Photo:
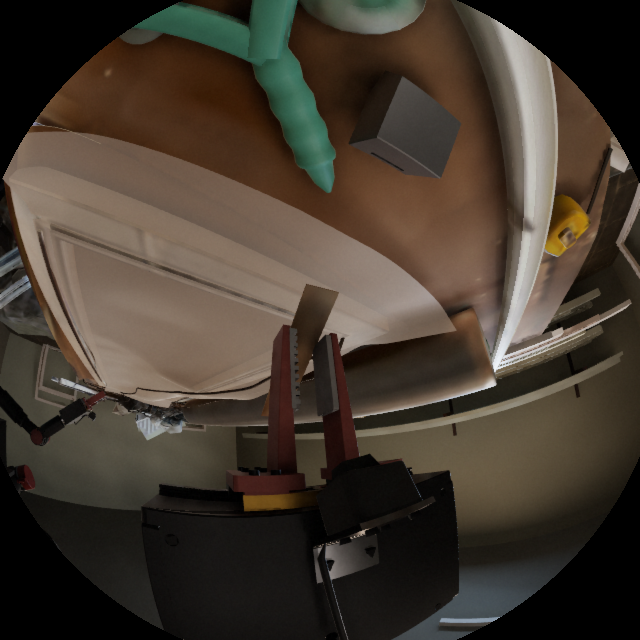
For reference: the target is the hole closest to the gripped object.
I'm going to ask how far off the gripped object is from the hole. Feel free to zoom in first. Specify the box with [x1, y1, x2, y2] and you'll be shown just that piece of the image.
[220, 110, 570, 460]
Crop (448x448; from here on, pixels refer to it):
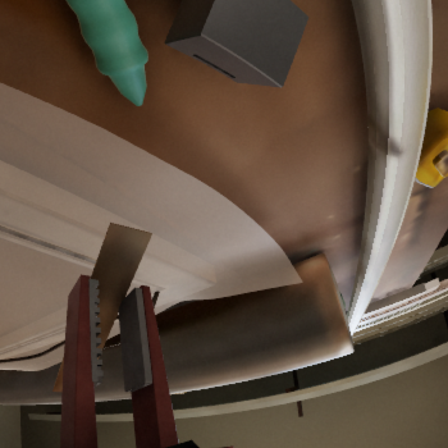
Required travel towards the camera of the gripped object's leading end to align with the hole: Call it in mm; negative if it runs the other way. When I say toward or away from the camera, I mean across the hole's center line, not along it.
-10
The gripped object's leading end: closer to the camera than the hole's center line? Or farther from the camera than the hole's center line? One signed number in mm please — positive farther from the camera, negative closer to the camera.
-10
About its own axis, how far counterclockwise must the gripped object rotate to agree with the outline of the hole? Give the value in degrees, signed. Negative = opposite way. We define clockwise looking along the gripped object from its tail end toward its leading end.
-2.9
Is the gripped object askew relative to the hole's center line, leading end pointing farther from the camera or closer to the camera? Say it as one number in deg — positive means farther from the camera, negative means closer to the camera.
0.7
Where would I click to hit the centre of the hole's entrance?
[214, 66]
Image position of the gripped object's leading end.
[131, 228]
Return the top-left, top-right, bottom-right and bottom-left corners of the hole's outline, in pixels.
[191, 54], [195, 54], [236, 77], [232, 77]
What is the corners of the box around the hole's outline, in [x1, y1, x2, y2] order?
[191, 54, 236, 77]
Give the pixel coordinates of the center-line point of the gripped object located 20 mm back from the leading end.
[115, 270]
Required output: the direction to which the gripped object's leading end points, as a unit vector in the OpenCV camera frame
[0.35, -0.83, -0.43]
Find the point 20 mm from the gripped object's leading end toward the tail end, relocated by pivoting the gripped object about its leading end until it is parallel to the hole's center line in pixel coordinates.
[115, 270]
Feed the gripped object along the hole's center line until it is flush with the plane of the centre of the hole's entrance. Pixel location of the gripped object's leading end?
[201, 53]
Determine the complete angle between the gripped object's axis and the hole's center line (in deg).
0.8
